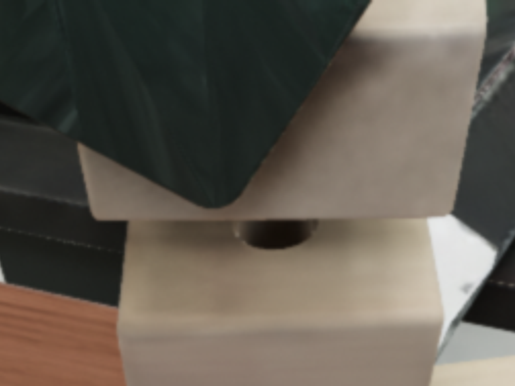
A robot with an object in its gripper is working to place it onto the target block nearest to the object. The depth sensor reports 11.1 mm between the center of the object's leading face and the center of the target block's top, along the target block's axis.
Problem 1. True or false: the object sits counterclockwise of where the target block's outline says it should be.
False.
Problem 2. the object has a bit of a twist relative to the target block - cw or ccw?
cw
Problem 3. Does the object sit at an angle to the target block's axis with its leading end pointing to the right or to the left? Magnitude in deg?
0 deg
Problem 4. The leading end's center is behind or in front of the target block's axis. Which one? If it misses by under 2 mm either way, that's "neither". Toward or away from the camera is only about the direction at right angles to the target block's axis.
neither
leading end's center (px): (277, 116)
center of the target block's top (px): (274, 221)
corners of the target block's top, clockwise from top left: (132, 144), (415, 126), (450, 317), (113, 331)
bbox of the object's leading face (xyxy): [91, 21, 454, 224]
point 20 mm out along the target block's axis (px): (276, 5)
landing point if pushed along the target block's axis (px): (276, 224)
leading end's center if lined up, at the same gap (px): (275, 113)
